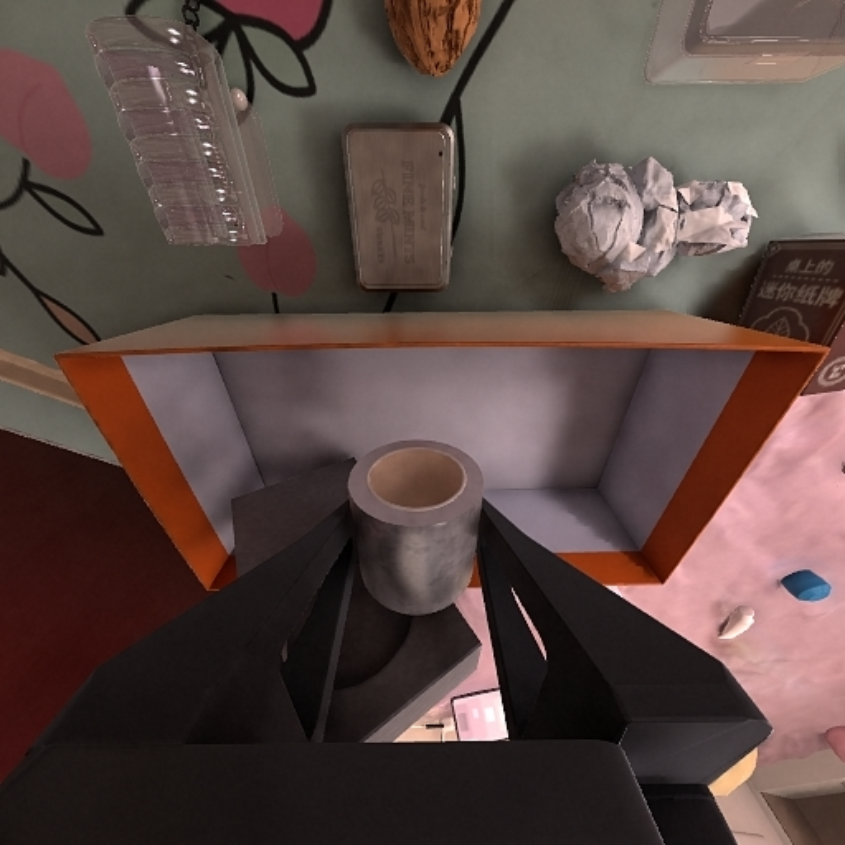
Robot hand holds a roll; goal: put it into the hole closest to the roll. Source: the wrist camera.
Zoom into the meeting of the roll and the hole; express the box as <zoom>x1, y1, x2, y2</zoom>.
<zoom>190, 380, 620, 810</zoom>
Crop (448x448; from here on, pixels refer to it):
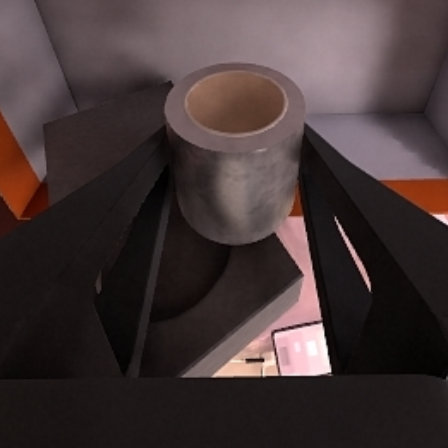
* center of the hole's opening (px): (165, 233)
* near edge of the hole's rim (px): (166, 320)
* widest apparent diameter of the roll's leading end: 117 px
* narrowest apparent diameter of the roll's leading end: 104 px
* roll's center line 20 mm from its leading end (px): (236, 148)
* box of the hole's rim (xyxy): [91, 173, 233, 322]
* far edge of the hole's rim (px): (164, 174)
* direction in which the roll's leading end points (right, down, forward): [0.00, 0.88, 0.47]
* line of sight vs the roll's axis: 37 degrees
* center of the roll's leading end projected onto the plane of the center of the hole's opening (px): (236, 201)
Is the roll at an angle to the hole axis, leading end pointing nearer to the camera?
yes
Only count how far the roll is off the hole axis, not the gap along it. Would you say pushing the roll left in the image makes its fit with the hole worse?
No
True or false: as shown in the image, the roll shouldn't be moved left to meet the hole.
False
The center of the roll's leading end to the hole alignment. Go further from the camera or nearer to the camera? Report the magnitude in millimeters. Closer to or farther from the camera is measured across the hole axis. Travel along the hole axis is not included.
nearer, 6 mm
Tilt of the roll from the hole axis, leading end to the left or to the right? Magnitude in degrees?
left, 1 degree
